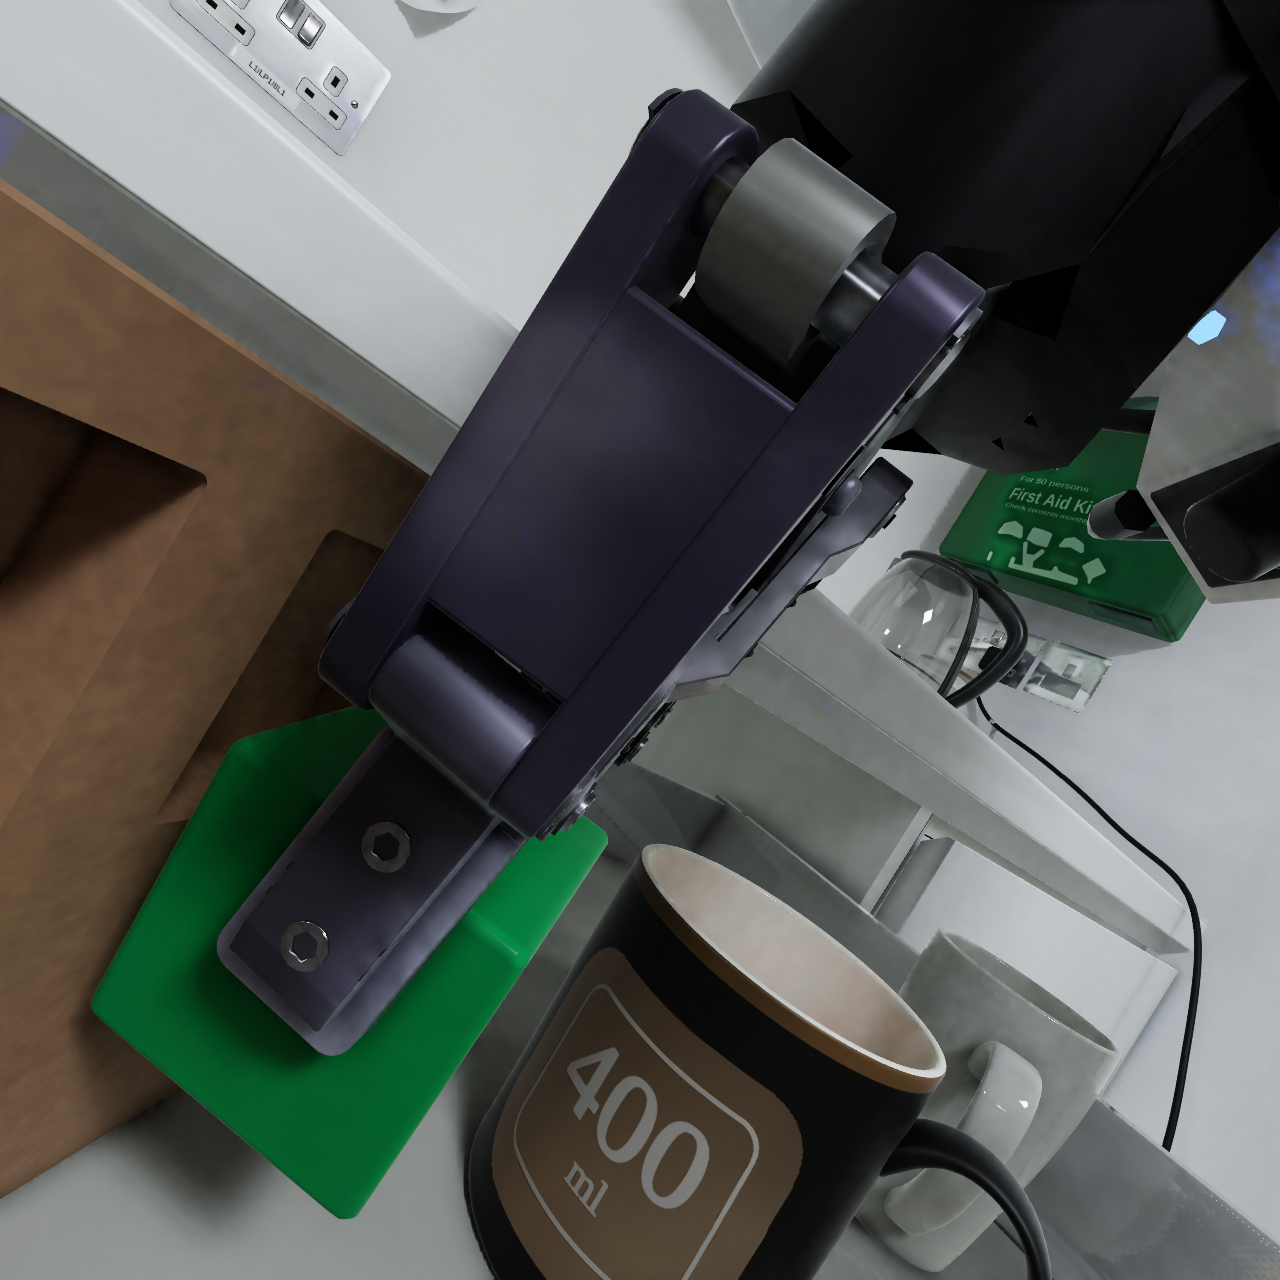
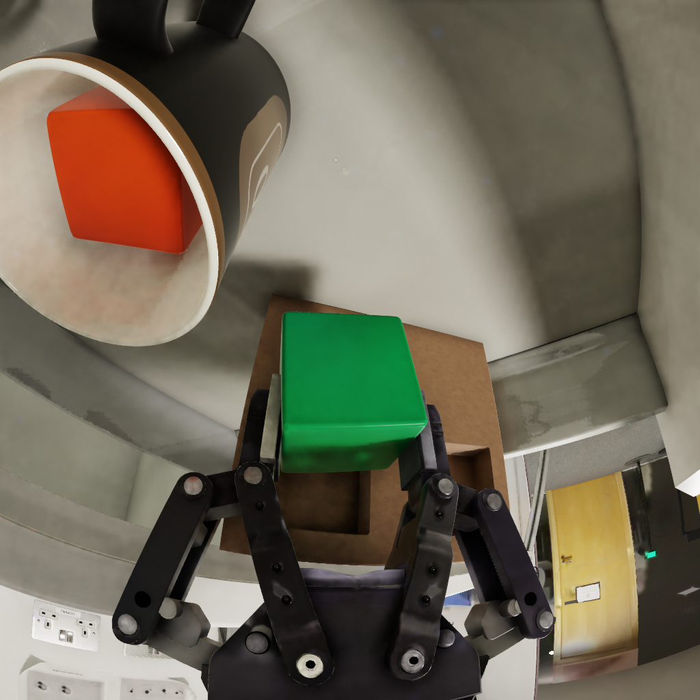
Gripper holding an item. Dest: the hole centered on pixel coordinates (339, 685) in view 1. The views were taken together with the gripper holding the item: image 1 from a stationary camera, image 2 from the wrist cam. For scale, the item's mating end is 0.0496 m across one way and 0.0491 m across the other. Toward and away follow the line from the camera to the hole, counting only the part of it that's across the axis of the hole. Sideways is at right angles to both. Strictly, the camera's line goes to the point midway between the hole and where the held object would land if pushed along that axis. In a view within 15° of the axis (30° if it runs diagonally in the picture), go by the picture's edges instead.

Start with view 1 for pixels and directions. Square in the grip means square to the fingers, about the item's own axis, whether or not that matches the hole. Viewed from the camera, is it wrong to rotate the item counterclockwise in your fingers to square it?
Yes
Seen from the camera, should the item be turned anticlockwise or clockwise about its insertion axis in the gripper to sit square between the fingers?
Clockwise
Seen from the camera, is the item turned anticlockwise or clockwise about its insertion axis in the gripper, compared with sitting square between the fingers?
Anticlockwise
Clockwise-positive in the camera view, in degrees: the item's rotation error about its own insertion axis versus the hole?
-8.5°
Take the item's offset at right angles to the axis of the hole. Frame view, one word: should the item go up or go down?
up
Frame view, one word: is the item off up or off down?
down
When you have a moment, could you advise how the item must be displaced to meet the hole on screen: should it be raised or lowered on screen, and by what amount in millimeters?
Raised, 24.9 mm
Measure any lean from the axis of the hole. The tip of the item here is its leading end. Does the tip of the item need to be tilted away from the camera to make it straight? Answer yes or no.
yes
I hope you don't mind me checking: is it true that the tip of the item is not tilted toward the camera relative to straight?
No
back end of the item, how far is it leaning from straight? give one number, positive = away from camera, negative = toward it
+6.1°
